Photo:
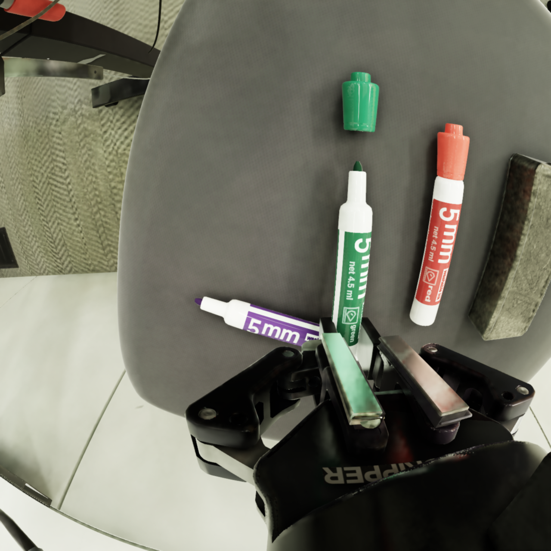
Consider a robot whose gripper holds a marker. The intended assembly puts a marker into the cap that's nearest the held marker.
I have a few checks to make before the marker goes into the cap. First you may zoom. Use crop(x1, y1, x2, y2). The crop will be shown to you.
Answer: crop(310, 100, 420, 210)
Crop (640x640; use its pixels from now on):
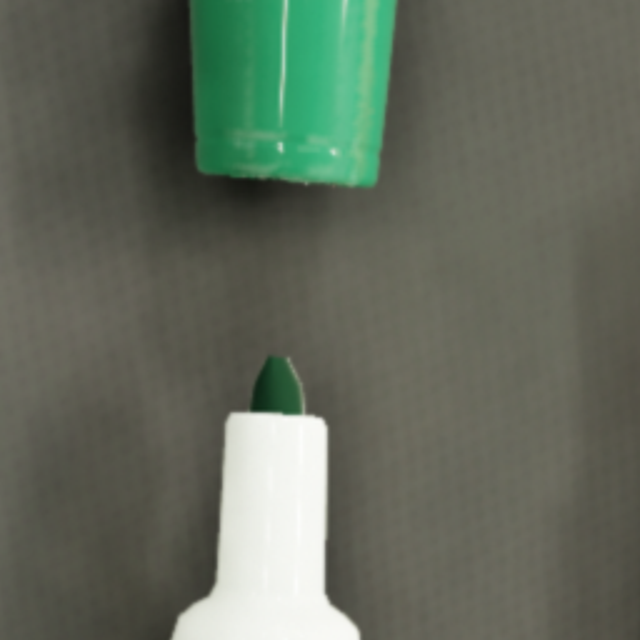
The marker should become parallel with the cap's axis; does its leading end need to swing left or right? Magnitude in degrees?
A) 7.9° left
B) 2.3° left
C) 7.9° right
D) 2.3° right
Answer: D
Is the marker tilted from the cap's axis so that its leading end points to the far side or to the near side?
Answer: far side
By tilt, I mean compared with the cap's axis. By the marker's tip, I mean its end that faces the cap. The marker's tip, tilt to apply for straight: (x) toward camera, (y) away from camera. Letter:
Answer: x
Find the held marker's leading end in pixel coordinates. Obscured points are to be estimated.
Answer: [278, 357]
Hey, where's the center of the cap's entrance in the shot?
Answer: [286, 179]
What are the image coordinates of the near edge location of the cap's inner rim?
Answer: [286, 178]
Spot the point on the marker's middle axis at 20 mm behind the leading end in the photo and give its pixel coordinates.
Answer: [270, 585]
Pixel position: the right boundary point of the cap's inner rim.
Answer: [365, 187]
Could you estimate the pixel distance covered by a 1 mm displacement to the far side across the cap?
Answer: 0.1
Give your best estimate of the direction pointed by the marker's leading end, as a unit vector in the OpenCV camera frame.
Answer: [0.00, -0.94, -0.34]
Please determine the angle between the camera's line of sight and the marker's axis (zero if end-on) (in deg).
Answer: 86.6°
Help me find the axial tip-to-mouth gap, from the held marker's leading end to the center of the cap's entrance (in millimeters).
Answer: 15.6 mm
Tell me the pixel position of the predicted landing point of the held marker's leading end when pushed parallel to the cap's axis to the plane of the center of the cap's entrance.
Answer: [287, 179]
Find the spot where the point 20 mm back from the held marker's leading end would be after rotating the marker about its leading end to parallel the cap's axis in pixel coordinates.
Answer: [261, 579]
